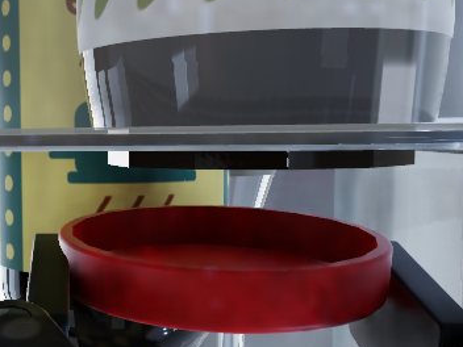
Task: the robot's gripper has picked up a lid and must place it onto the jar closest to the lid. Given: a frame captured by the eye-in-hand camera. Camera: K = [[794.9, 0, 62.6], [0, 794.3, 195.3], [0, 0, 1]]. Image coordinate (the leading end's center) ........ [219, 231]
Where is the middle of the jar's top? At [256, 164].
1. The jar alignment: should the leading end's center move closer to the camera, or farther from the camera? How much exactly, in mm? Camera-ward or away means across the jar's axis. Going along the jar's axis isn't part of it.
Unclear from this view: probably between 13.0 mm closer and 10.0 mm farther. A closer look or another angle would help.
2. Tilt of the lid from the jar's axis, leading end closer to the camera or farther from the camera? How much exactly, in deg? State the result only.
closer, 4.3°
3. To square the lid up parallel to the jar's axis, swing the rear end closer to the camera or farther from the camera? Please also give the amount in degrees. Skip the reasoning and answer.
closer, 4.3°
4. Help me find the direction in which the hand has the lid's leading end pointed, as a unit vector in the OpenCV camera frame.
[0.00, -0.99, -0.16]
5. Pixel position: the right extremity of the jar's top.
[414, 165]
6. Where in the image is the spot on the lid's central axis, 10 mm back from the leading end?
[217, 280]
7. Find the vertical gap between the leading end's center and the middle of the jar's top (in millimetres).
13.5 mm
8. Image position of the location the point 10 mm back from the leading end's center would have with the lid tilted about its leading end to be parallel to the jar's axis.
[218, 281]
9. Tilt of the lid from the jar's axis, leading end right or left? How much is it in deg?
right, 1.1°
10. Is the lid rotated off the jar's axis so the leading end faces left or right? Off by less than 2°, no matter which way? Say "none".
none
